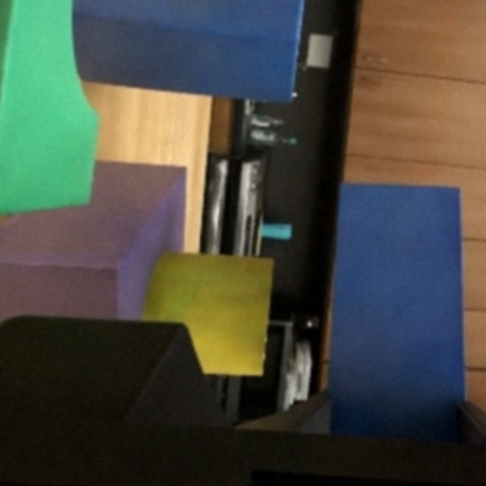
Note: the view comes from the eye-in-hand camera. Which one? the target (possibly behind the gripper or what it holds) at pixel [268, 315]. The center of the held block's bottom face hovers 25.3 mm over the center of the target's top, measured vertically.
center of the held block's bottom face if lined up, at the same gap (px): (341, 319)
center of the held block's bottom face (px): (342, 318)
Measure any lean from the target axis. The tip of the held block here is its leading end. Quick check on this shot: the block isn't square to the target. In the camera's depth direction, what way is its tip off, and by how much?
Away from the camera, 12°
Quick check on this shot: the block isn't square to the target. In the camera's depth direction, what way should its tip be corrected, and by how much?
Toward the camera, 12°
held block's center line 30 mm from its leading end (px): (430, 322)
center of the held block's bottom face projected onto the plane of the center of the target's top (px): (268, 314)
